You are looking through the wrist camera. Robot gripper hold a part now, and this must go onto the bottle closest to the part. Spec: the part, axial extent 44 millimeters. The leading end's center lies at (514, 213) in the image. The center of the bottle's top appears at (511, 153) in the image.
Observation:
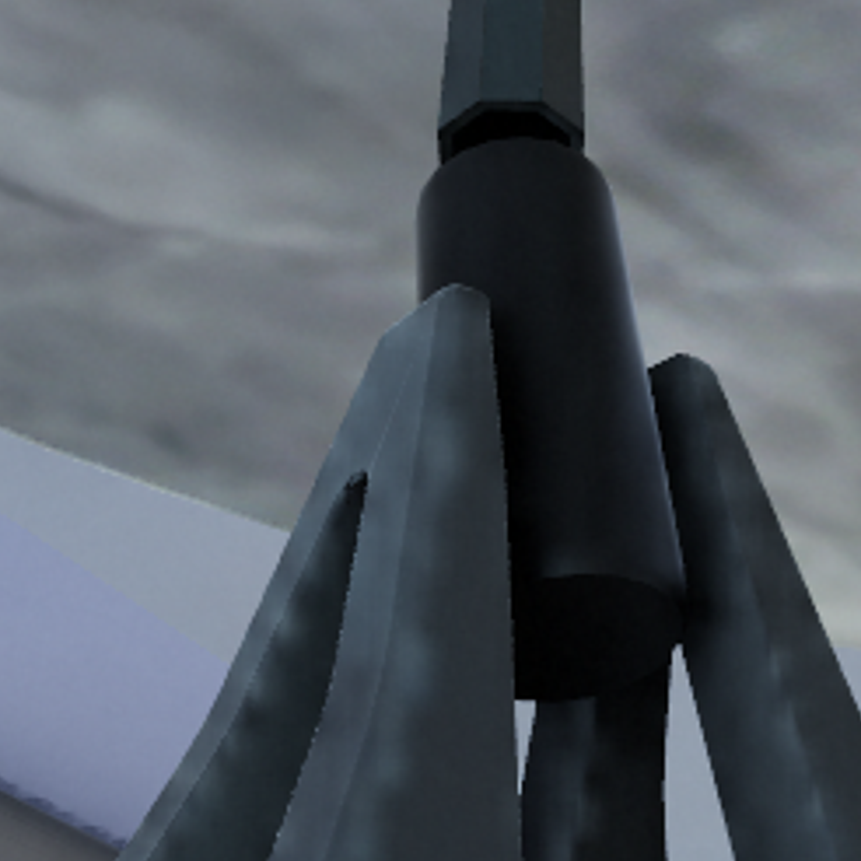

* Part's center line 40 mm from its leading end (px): (561, 588)
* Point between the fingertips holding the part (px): (548, 340)
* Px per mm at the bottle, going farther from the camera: 6.9
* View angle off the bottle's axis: 46 degrees
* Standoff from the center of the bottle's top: 4.0 mm
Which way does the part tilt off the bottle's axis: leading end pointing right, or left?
Left
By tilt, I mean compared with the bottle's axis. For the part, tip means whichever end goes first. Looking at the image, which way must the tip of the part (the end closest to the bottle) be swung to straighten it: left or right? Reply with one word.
right
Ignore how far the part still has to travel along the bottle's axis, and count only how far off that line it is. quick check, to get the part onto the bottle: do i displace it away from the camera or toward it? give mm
toward the camera, 4.5 mm
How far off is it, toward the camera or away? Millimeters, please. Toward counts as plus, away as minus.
-4.5 mm
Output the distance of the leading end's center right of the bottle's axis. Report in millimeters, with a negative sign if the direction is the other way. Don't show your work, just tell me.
+0.5
